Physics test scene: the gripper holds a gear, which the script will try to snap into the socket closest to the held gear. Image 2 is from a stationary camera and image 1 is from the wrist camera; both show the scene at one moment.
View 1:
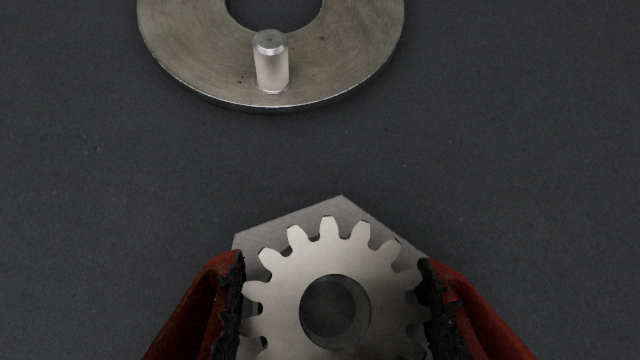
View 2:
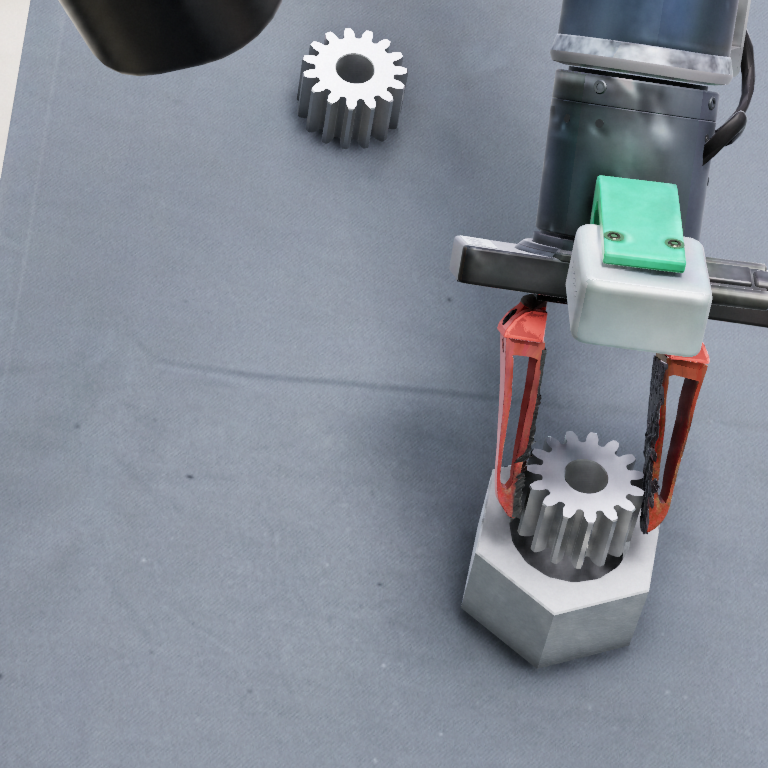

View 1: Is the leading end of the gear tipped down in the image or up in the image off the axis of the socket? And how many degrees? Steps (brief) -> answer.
Leading end at (328, 308)
20 mm back along its center line: (333, 310)
If it were straight, that would be at (334, 298)
The difference has a component of 12.4 px down in the image
At about 4.52 px/mm, that's 12.4 / 4.52 = 2.7 mm
Its top leans asin(2.7 / 20) = 8° that way, so its leading end points up in the image
Answer: up, 8°
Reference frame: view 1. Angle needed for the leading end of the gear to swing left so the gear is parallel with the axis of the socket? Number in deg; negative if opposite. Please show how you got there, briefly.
Leading end at (328, 308)
20 mm back along its center line: (333, 310)
If it were straight, that would be at (334, 298)
The difference has a component of 1.1 px left
At about 4.33 px/mm, that's 1.1 / 4.33 = 0.3 mm
Its top leans asin(0.3 / 20) = 1° that way, so its leading end points right
Answer: 1
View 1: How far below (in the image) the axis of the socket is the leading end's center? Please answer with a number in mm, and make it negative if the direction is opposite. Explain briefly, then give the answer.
Leading end at (328, 308), socket at (328, 308)
Gap along the axis ≈ 4.0 mm
Pushed straight in, it lands at (327, 310)
Its miss has a component of 1.5 px down in the image
Scale that way ≈ 3.65 px/mm
Offset = 1.5 / 3.65 = 0.4 mm
Answer: 0.4
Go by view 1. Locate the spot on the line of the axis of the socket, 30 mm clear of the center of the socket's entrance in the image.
(338, 292)
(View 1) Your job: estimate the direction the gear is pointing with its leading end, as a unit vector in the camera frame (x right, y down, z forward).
[-0.04, 0.29, 0.96]
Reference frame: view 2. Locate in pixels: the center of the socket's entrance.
(570, 529)
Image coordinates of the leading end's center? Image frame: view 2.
(573, 522)
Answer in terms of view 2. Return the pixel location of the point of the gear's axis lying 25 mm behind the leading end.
(585, 476)
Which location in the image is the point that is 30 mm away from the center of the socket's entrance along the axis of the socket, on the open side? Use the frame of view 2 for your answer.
(584, 483)
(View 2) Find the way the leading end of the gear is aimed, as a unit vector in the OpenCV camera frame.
[-0.13, 0.67, 0.73]
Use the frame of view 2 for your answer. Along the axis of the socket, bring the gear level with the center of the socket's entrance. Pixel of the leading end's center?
(571, 528)
